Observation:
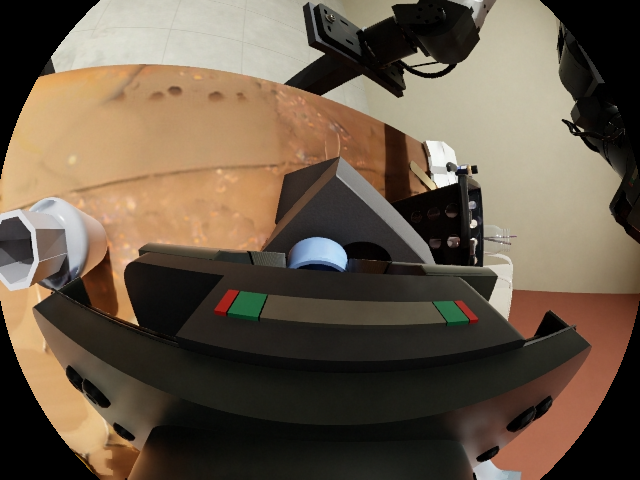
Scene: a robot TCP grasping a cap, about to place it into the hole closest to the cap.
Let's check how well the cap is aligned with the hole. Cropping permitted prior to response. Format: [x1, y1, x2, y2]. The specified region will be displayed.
[200, 110, 450, 360]
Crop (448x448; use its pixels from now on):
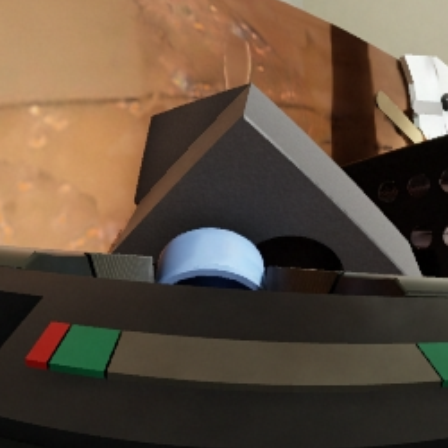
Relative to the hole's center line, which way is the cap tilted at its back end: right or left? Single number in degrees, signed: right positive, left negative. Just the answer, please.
7
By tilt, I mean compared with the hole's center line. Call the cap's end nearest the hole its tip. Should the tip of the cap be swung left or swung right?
It should be swung right.
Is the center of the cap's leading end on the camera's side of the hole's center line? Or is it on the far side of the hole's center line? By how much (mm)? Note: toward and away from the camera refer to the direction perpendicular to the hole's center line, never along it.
camera's side, 4.6 mm
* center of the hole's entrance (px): (289, 282)
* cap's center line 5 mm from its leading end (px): (210, 278)
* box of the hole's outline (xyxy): [233, 235, 344, 320]
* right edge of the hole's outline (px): (344, 287)
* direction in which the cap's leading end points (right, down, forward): [0.02, -0.59, 0.81]
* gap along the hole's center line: 2.4 mm
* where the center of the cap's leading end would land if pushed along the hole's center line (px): (211, 262)
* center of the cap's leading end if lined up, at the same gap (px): (289, 287)
